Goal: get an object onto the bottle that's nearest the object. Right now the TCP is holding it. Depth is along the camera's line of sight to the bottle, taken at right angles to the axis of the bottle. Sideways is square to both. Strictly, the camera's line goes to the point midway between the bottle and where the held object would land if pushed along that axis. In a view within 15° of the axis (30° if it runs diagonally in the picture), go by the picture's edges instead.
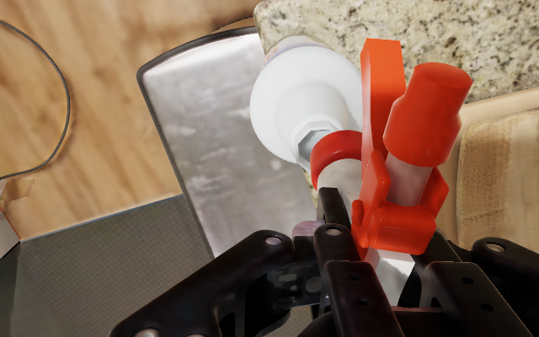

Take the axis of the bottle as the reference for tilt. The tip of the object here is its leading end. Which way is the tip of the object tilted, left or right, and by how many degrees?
Right, 6 degrees
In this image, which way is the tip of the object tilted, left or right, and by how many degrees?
Right, 6 degrees
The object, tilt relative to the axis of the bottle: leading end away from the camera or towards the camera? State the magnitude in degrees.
towards, 14 deg
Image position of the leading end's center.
(344, 158)
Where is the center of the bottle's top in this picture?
(320, 151)
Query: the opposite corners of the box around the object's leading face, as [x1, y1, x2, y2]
[309, 129, 378, 185]
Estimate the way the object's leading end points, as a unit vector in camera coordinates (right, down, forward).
[0.04, -0.61, 0.79]
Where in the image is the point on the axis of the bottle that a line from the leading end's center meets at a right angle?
(323, 160)
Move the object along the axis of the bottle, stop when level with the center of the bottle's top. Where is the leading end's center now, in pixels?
(340, 149)
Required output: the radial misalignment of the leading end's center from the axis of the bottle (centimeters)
1.00 cm
